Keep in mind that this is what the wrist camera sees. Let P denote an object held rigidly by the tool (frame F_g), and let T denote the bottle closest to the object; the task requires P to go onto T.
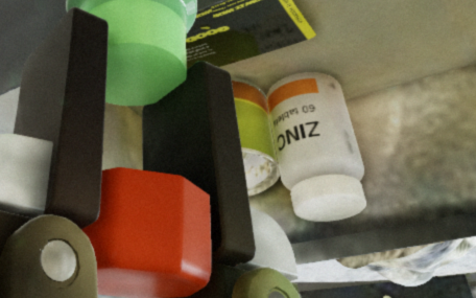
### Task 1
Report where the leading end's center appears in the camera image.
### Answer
[134, 195]
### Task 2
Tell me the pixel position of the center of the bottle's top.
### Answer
[131, 77]
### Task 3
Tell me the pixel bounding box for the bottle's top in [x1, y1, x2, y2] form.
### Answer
[76, 42, 186, 106]
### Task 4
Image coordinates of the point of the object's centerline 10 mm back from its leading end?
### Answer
[131, 260]
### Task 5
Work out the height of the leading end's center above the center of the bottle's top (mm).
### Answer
25.5 mm
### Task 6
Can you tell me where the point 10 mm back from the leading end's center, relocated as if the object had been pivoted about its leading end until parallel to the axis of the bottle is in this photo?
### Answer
[134, 259]
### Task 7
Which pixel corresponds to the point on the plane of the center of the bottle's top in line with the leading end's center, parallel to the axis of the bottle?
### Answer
[134, 68]
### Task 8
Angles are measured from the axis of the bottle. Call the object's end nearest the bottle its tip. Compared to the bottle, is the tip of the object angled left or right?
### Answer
Right.
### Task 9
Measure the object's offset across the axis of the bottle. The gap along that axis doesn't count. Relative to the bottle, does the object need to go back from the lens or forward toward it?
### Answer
Back from the lens, 2.8 mm.
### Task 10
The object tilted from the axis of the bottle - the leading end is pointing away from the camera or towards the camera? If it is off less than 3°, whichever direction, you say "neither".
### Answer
towards
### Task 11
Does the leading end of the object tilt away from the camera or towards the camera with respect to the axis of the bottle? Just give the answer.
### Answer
towards
